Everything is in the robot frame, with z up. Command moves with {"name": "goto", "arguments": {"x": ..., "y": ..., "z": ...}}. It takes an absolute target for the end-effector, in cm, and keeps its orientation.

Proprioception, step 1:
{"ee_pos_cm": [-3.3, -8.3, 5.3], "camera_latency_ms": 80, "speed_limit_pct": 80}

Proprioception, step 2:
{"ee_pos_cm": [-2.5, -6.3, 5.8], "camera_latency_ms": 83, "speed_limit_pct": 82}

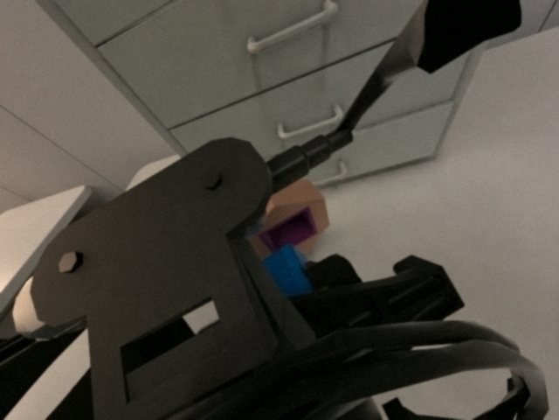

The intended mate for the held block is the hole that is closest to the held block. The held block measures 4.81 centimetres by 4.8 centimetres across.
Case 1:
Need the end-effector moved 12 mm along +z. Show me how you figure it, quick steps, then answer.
Now at [-2.5, -6.3, 5.8]
Move by [0.0, 0.0, 1.2]
x: -2.5 + 0.0 = -2.5
y: -6.3 + 0.0 = -6.3
z: 5.8 + 1.2 = 7.0
So: {"name": "goto", "arguments": {"x": -2.5, "y": -6.3, "z": 7.0}}
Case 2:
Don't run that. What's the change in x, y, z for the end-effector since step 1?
[0.8, 2.0, 0.5]
